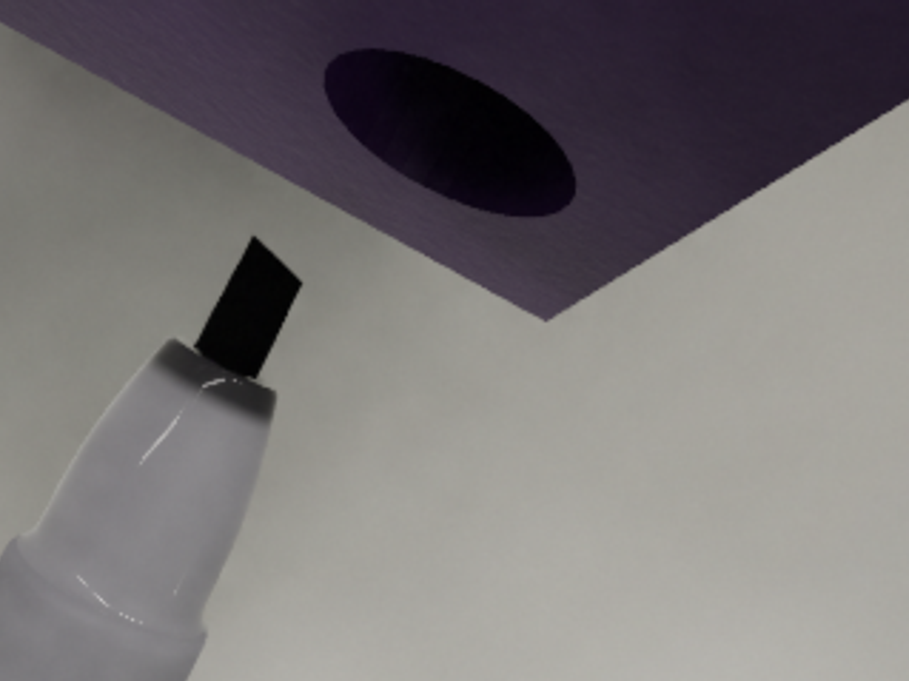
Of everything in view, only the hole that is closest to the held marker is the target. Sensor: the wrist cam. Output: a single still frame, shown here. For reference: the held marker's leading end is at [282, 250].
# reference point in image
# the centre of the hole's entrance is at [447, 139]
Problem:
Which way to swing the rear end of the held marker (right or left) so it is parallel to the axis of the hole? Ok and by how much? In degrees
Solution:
0 degrees
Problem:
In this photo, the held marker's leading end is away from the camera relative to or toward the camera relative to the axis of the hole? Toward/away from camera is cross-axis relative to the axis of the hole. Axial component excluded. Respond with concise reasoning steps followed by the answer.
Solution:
Leading end at [282, 250], hole at [447, 139]
Gap along the axis ≈ 7.2 mm
Pushed straight in, it lands at [329, 159]
Its miss has a component of 73.6 px away from the camera
Scale that way ≈ 6.12 px/mm
Offset = 73.6 / 6.12 = 12.0 mm
Answer: away
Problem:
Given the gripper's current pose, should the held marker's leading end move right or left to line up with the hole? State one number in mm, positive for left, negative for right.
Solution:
-6.0
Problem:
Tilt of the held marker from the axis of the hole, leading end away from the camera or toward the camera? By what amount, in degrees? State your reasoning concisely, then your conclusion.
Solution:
If it were straight, the held marker would be seen about 74° from end-on
It's seen about 90° from end-on
Its rear end leans 90 - 74 = 16° away from the camera, so its leading end points toward the camera
Answer: toward, 16 degrees
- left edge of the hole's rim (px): [324, 71]
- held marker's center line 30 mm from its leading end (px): [92, 621]
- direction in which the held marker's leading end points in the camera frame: [0.46, -0.86, -0.21]
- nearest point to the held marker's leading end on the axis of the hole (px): [392, 245]
